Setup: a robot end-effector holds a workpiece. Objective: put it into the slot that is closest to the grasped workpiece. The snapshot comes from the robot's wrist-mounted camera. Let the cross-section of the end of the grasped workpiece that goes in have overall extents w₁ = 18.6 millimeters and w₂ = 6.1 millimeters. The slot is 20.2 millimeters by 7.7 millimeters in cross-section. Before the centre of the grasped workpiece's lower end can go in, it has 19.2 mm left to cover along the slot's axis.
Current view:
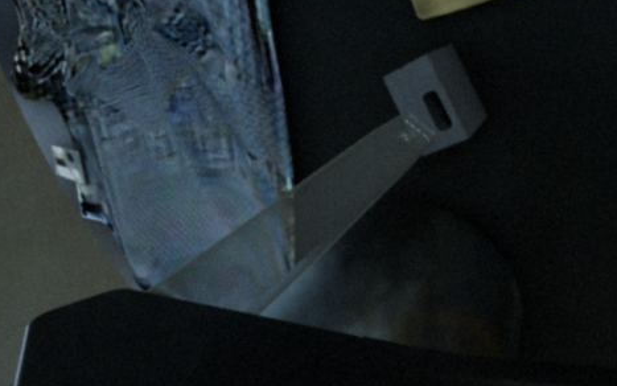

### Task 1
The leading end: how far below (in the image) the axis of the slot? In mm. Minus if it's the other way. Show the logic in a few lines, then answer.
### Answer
Leading end at [418, 126], slot at [437, 111]
Gap along the axis ≈ 19.2 mm
Pushed straight in, it lands at [432, 115]
Its miss has a component of 5.2 px toward the bottom of the picture
Scale that way ≈ 2.05 px/mm
Offset = 5.2 / 2.05 = 2.5 mm
Answer: 2.5
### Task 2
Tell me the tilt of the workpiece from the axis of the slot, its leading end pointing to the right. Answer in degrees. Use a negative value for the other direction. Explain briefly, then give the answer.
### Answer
Leading end at [418, 126]
50 mm back along its center line: [379, 157]
If it were straight, that would be at [370, 164]
The difference has a component of 8.9 px to the right
At about 2.73 px/mm, that's 8.9 / 2.73 = 3.3 mm
Its back end leans asin(3.3 / 50) = 4° that way, so its leading end points to the left
Answer: -4
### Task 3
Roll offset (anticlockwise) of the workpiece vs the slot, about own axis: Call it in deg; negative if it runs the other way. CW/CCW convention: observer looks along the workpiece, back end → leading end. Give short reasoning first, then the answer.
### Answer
Across its leading end, its midline runs from [403, 114] to [434, 139]
Matched to the slot, that would run from [410, 108] to [427, 144]
So it's rolled about 27° anticlockwise
Answer: 27
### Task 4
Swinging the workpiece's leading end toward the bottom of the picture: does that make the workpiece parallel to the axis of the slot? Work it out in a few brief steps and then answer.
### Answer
Leading end at [418, 126]
50 mm back along its center line: [379, 157]
If it were straight, that would be at [370, 164]
The difference has a component of 8.6 px toward the top of the picture
At about 2.73 px/mm, that's 8.6 / 2.73 = 3.2 mm
Its back end leans asin(3.2 / 50) = 4° that way, so its leading end points toward the bottom of the picture
Answer: No
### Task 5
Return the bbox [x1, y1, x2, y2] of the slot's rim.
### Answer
[423, 90, 451, 131]
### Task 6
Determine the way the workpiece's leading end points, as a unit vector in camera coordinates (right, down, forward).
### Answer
[0.41, -0.23, 0.88]
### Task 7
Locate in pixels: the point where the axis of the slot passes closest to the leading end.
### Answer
[424, 121]
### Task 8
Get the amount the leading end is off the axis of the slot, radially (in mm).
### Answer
3.4 mm
